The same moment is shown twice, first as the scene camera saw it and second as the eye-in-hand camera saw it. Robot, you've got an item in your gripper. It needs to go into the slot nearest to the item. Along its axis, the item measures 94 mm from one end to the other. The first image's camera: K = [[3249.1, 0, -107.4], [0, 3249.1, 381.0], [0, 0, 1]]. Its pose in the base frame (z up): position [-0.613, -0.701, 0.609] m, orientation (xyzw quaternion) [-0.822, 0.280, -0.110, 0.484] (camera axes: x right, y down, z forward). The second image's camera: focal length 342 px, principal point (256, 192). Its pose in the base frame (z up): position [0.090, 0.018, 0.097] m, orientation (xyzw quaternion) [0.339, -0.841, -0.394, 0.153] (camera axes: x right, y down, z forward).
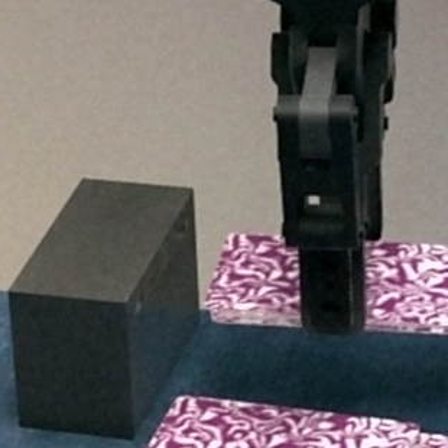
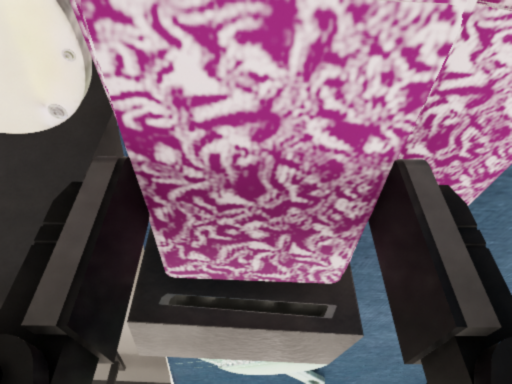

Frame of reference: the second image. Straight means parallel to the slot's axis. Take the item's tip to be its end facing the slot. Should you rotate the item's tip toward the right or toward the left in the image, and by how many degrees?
Toward the left, 8°
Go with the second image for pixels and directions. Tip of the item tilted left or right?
Right
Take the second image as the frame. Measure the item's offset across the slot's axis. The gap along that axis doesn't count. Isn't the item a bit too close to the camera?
No
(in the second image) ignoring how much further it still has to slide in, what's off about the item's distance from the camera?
it's too far
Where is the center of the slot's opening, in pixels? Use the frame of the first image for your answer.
(161, 264)
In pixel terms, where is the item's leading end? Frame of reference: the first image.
(213, 275)
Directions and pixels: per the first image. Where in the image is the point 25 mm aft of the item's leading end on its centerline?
(283, 278)
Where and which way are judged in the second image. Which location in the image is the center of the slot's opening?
(251, 306)
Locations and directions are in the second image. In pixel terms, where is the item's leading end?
(257, 277)
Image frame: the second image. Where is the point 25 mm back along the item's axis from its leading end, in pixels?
(259, 235)
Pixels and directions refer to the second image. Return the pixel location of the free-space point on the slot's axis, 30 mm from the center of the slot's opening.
(265, 269)
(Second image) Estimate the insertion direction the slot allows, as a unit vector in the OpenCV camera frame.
[-0.15, 0.63, 0.76]
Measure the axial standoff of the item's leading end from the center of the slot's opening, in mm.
19
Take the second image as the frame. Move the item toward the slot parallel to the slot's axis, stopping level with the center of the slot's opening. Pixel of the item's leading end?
(250, 299)
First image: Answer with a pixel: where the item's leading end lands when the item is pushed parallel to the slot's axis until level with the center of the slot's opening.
(162, 270)
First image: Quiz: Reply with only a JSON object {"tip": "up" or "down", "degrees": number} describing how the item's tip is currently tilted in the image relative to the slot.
{"tip": "down", "degrees": 3}
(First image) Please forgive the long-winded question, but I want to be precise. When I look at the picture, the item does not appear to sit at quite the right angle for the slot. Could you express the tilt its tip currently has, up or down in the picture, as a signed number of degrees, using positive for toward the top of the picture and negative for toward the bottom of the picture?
-3°
